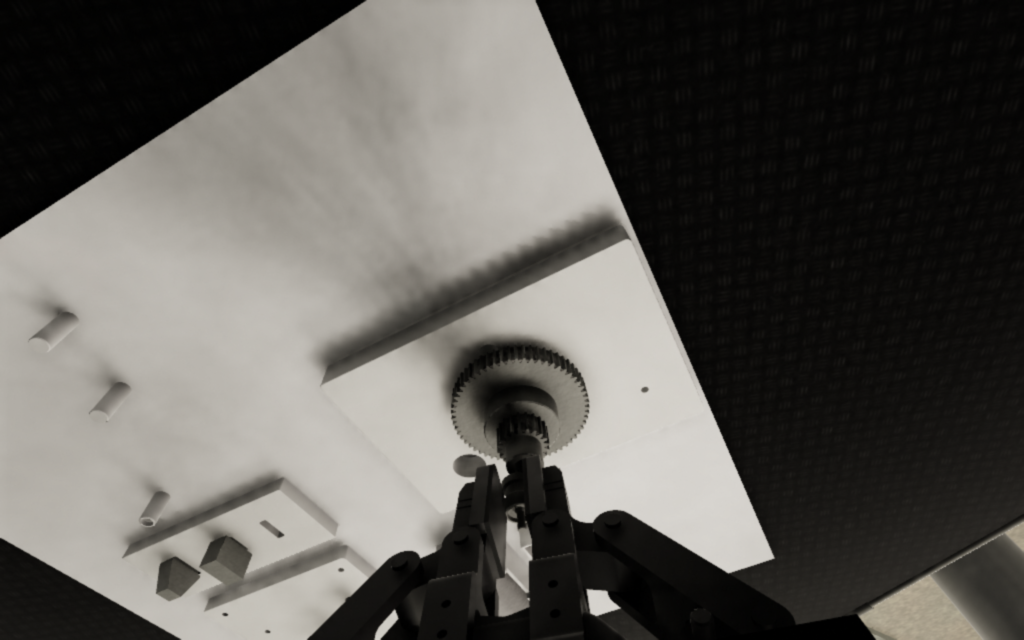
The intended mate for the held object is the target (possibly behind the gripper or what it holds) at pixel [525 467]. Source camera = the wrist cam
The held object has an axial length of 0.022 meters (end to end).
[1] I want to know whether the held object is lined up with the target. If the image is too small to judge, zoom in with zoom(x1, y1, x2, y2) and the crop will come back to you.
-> zoom(460, 440, 590, 570)
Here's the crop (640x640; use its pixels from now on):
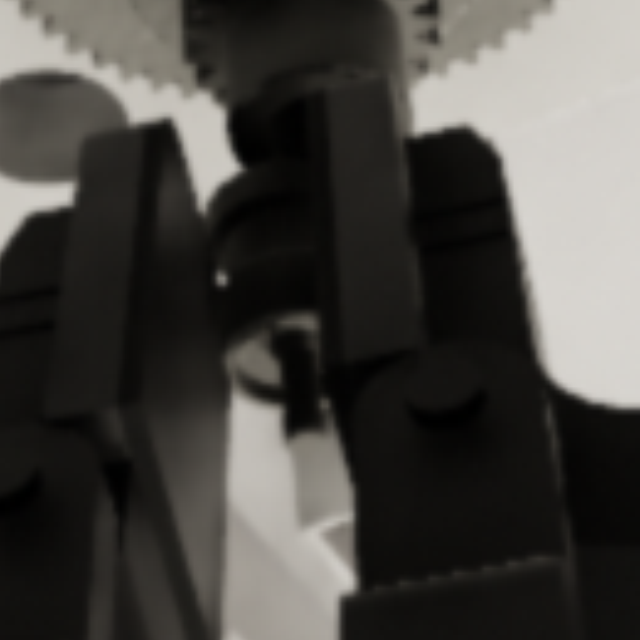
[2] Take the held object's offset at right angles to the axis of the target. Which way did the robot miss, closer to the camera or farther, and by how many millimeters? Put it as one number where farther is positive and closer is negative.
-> +5.8 mm
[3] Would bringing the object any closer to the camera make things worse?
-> No
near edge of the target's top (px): (316, 68)
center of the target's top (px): (321, 134)
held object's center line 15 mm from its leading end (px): (299, 369)
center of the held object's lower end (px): (285, 211)
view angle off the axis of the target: 48°
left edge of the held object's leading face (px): (202, 219)
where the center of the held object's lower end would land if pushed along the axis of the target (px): (283, 185)
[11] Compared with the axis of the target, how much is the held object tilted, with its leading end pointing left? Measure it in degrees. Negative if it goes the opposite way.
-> 0
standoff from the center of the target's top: 2.7 mm
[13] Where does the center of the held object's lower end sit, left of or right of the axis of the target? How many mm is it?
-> 3.4 mm left
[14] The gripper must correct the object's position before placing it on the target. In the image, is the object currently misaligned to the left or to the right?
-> To the left
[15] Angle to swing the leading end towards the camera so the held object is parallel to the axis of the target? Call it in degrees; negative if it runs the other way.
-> -2
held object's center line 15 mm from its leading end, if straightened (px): (297, 365)
